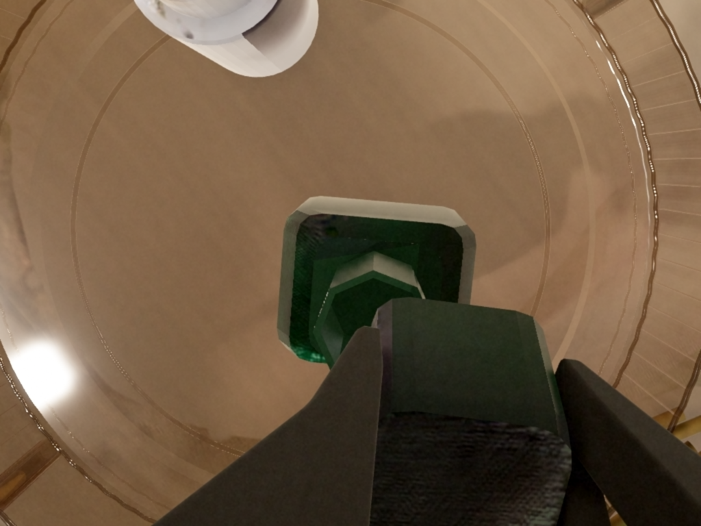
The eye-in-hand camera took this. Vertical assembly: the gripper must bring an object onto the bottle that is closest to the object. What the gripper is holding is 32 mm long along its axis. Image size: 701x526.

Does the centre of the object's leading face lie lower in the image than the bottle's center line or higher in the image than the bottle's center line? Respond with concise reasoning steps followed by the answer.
Leading end at [449, 375], bottle at [374, 331]
Gap along the axis ≈ 11.8 mm
Pushed straight on, it lands at [444, 357]
Its miss has a component of 26.1 px toward the bottom of the picture
Scale that way ≈ 5.01 px/mm
Offset = 26.1 / 5.01 = 5.2 mm
Answer: Lower

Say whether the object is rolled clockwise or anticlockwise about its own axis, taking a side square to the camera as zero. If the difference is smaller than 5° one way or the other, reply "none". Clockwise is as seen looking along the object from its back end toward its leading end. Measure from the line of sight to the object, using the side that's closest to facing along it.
Clockwise

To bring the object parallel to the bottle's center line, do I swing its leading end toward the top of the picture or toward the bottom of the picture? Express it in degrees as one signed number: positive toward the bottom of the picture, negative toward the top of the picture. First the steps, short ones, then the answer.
Leading end at [449, 375]
30 mm back along its center line: [458, 486]
If it were straight, that would be at [470, 438]
The difference has a component of 51.2 px toward the bottom of the picture
At about 6.78 px/mm, that's 51.2 / 6.78 = 7.6 mm
Its back end leans asin(7.6 / 30) = 15° that way, so its leading end points toward the top of the picture
Answer: 15

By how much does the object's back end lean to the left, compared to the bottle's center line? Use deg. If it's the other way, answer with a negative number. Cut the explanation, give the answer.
3

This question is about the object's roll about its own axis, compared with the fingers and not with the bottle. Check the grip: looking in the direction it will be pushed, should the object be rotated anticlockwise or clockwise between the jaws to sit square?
It should be rotated clockwise between the jaws.

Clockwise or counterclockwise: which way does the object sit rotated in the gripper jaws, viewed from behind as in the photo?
Counterclockwise

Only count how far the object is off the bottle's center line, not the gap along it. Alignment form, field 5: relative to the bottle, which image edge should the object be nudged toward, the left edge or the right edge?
Left edge

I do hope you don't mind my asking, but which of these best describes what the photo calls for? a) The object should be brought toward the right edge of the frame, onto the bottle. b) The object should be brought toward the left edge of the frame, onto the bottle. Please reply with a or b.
b
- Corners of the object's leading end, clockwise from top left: [375, 292], [550, 315], [518, 452], [358, 430]
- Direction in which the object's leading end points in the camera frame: [0.08, -0.39, 0.92]
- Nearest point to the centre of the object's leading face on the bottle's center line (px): [374, 346]
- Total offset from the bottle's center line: 14.6 mm
